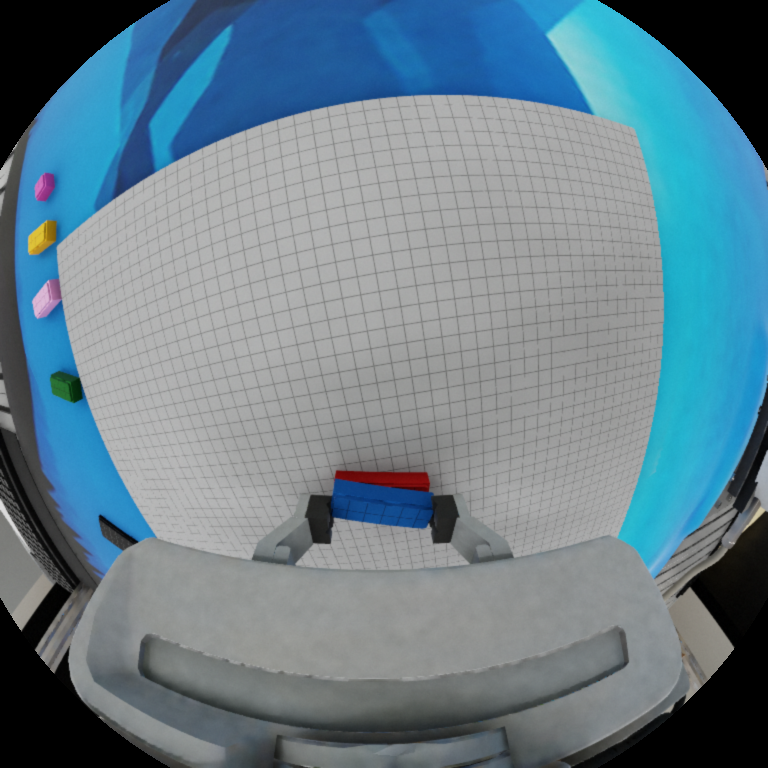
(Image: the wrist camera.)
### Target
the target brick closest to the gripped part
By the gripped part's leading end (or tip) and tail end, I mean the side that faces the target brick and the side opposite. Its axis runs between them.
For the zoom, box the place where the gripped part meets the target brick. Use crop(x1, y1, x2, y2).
crop(260, 360, 450, 550)
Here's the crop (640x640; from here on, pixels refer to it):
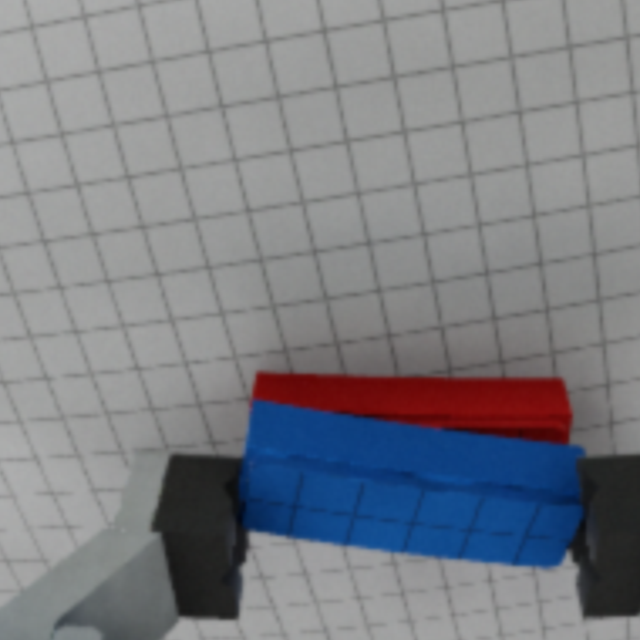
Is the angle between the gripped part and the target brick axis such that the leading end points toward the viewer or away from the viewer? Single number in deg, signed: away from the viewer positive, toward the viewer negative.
-4
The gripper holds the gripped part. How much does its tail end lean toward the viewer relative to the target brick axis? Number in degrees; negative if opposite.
-4
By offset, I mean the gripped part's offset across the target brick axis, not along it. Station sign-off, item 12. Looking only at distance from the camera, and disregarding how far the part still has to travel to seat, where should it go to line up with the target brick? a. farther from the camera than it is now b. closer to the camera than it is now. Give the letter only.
a
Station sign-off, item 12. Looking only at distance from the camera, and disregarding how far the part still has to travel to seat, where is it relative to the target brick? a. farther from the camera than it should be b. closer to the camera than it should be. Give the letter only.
b
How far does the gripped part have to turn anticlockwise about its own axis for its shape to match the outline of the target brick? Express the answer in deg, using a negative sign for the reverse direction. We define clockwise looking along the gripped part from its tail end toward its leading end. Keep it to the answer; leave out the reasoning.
10
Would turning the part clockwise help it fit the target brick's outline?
No.
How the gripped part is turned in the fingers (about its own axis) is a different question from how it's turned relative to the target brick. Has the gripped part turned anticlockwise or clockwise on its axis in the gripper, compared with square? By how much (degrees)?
12 degrees clockwise
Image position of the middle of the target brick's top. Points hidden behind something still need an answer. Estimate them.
[410, 463]
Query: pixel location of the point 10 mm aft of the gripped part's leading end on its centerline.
[412, 515]
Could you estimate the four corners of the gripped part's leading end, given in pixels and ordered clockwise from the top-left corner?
[252, 398], [584, 446], [552, 519], [238, 477]
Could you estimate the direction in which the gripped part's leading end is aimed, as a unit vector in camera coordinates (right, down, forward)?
[-0.03, -0.38, 0.92]
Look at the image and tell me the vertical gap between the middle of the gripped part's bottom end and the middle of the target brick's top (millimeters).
4
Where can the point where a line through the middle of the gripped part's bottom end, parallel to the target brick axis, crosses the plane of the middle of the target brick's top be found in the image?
[410, 448]
